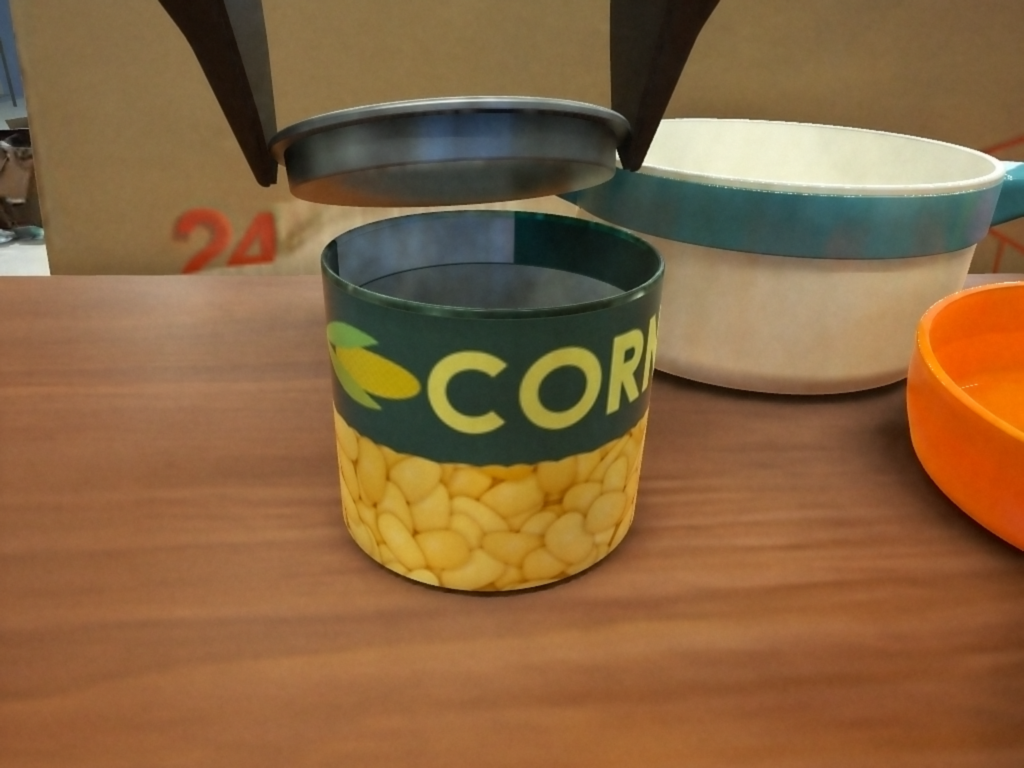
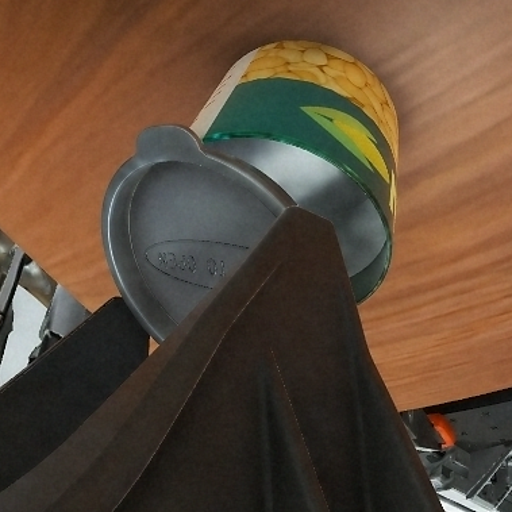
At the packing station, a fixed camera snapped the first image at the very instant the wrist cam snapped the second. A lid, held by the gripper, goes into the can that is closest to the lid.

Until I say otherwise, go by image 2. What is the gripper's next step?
Tilt the lid's tail end 18.0° right and 7.9° farther from the camera, pivoting on its leading end. Shift the lid 8 mm right and 3 mm closer to the camera. Then slide it straight in.
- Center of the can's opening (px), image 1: (493, 250)
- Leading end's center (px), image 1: (455, 188)
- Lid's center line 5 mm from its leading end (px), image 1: (453, 160)
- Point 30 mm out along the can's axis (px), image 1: (496, 78)
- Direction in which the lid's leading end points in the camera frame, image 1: [0.07, 0.99, 0.13]
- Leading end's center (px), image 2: (220, 264)
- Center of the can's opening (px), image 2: (266, 241)
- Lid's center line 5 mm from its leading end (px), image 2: (208, 274)
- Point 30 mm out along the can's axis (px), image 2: (230, 335)
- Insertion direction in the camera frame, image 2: [0.34, -0.59, 0.73]
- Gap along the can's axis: 10 mm
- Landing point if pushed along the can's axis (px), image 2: (232, 236)
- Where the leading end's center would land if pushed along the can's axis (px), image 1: (456, 242)
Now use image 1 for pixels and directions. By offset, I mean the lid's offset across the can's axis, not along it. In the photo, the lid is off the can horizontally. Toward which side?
The left side
